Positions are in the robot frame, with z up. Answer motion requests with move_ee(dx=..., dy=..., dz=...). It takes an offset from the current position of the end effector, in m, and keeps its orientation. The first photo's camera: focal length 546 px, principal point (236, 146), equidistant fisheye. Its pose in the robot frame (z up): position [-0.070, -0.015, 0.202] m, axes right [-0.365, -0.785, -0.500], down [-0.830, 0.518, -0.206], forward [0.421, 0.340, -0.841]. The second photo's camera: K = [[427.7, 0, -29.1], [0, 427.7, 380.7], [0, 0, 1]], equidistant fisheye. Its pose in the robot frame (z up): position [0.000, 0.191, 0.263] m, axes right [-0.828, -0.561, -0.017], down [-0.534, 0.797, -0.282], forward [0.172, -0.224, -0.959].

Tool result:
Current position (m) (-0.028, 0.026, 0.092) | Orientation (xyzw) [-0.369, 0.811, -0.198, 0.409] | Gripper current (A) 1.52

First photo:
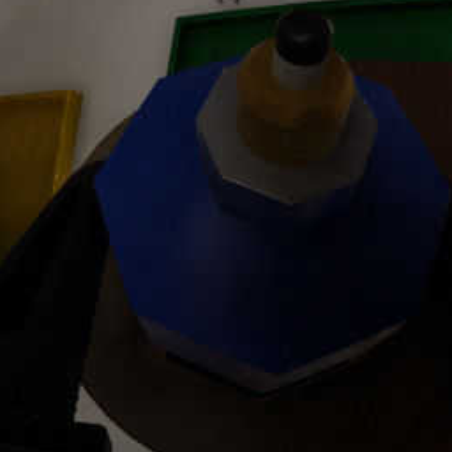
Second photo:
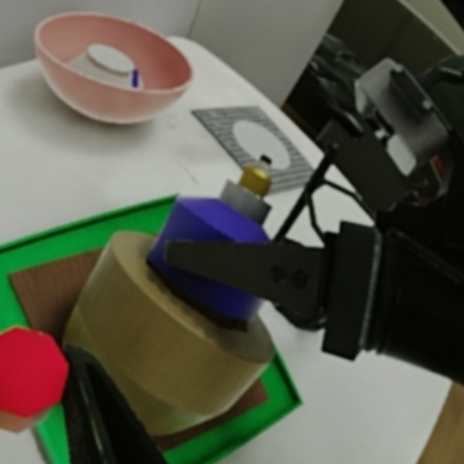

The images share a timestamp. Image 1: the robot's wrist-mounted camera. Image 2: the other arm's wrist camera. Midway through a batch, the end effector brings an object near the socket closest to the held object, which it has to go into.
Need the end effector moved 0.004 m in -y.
move_ee(dx=0.000, dy=-0.004, dz=0.000)
